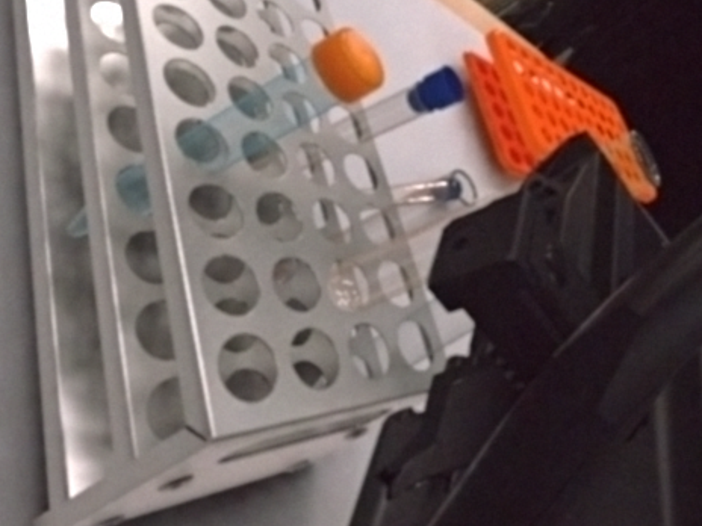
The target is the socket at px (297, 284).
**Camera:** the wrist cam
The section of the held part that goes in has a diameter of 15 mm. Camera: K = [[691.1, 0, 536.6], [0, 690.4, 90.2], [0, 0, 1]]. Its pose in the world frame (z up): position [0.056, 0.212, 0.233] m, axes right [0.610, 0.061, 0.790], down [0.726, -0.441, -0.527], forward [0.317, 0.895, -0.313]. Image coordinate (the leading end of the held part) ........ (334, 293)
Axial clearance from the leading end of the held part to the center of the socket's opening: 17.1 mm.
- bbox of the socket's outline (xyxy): [272, 256, 320, 312]
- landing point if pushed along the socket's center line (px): (294, 318)

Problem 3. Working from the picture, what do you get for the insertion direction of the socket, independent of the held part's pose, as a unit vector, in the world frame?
[0.00, 0.00, -1.00]

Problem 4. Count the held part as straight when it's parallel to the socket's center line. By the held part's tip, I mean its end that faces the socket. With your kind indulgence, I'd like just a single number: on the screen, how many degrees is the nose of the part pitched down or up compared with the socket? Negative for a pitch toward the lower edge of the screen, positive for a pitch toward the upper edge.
+7°

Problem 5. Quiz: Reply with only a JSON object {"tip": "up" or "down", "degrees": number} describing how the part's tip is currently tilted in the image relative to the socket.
{"tip": "up", "degrees": 7}

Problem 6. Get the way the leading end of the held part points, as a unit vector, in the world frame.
[-0.13, 0.02, -0.99]

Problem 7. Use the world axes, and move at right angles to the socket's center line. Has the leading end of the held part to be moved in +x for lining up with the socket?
no

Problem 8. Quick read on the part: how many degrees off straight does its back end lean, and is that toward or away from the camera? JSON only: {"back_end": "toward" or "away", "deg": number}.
{"back_end": "away", "deg": 2}

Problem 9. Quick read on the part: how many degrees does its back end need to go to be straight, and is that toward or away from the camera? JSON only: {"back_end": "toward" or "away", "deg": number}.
{"back_end": "toward", "deg": 2}

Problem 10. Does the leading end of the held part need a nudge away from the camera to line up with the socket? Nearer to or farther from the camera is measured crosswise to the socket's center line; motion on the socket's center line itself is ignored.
yes

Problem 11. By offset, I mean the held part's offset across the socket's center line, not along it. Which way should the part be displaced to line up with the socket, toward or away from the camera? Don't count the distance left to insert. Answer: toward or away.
away
